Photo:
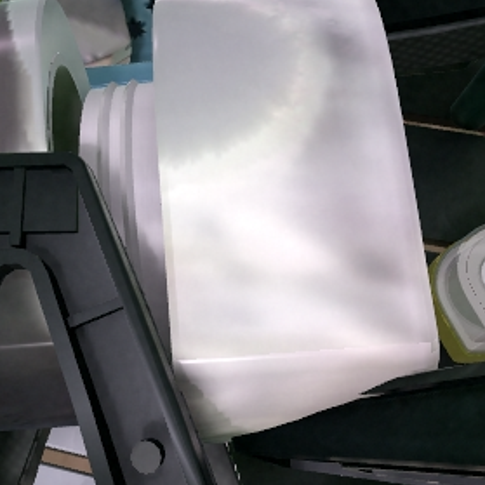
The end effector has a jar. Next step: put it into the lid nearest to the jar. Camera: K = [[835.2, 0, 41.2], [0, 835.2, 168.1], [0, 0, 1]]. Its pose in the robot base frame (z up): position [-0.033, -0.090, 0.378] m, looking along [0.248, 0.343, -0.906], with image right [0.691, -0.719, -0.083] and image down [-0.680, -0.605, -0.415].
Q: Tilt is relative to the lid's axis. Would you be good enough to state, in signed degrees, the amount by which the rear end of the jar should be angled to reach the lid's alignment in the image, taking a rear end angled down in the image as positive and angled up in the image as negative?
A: -2.6°
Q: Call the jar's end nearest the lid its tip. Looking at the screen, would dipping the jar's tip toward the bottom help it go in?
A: Yes
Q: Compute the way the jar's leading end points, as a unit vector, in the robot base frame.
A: [-0.68, 0.72, -0.17]
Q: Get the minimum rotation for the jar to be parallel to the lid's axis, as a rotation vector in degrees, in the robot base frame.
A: [0, 1, 3]
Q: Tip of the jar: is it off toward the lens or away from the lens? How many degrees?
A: Away from the lens, 2.4°
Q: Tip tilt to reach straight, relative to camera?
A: 2.4° toward the camera.
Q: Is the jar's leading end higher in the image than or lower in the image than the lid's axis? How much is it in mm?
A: lower, 3 mm
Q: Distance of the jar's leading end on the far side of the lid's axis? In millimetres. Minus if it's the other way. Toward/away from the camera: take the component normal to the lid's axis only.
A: -1
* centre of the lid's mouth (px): [86, 207]
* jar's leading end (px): [108, 225]
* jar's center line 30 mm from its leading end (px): [351, 205]
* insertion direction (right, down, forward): [-0.97, 0.14, 0.19]
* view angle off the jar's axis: 80.7°
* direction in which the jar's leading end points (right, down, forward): [-0.97, 0.10, 0.23]
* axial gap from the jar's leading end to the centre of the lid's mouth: 3 mm
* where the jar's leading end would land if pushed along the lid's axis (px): [88, 228]
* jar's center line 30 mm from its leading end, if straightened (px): [348, 194]
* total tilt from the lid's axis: 3.5°
